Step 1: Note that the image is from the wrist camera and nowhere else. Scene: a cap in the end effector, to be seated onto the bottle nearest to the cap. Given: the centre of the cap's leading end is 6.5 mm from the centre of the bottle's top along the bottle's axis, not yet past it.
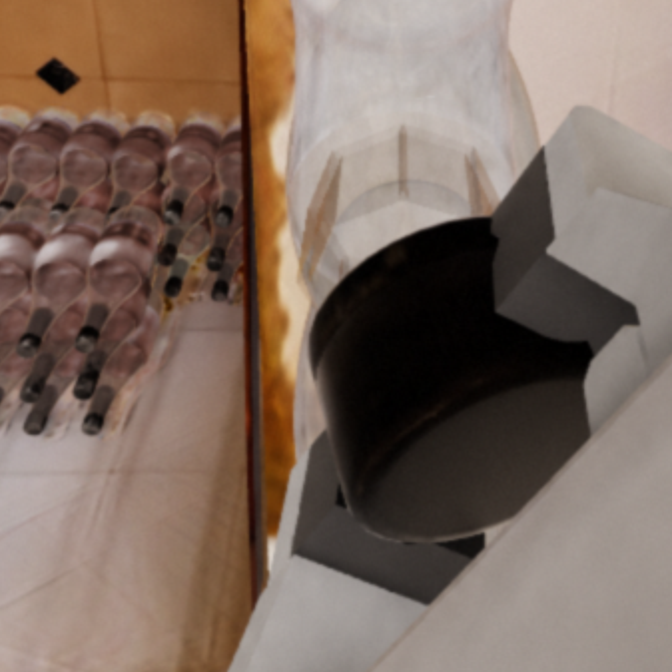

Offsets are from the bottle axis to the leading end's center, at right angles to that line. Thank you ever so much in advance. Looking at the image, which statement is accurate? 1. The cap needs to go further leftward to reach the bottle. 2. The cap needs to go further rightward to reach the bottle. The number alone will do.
1
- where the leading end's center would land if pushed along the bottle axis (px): (442, 272)

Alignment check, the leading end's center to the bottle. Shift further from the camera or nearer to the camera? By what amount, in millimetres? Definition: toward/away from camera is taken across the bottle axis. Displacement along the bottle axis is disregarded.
0 mm
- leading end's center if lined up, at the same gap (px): (406, 318)

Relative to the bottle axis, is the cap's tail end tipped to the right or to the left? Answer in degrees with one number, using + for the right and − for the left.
16.0

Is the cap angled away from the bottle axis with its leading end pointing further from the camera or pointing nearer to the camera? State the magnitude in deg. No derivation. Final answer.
nearer, 11.6 degrees

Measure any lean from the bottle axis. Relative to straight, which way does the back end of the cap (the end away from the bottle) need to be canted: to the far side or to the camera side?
Camera side
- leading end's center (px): (444, 312)
